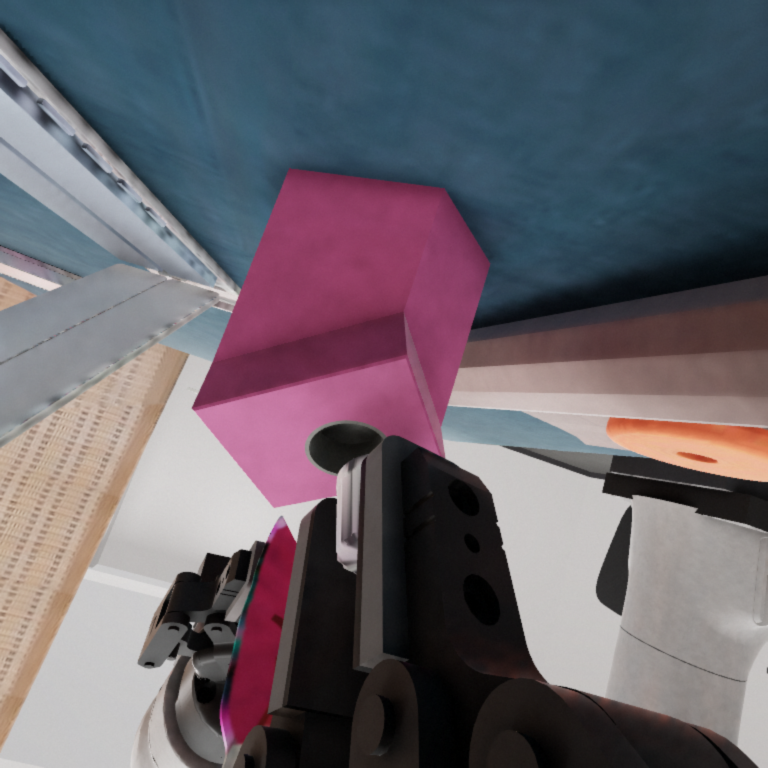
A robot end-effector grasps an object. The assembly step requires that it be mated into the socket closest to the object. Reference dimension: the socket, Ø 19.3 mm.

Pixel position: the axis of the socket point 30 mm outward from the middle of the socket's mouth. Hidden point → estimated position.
(340, 568)
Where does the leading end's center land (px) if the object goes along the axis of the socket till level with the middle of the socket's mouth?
(376, 433)
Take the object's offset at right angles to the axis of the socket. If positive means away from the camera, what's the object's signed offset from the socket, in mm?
-7 mm
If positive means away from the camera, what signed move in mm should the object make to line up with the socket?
+7 mm
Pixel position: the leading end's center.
(376, 481)
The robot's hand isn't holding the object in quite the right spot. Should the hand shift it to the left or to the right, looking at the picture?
It should shift it to the left.
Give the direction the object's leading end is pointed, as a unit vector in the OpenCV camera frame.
[-0.03, -0.59, 0.81]
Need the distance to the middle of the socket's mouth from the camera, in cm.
11.2 cm
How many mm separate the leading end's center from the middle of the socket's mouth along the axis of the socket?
14 mm
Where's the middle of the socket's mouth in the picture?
(348, 450)
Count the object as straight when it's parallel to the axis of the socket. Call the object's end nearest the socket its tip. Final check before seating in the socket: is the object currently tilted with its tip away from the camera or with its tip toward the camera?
It is tilted with its tip 5° away from the camera.
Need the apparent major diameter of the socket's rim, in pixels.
78
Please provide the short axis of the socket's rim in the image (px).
51
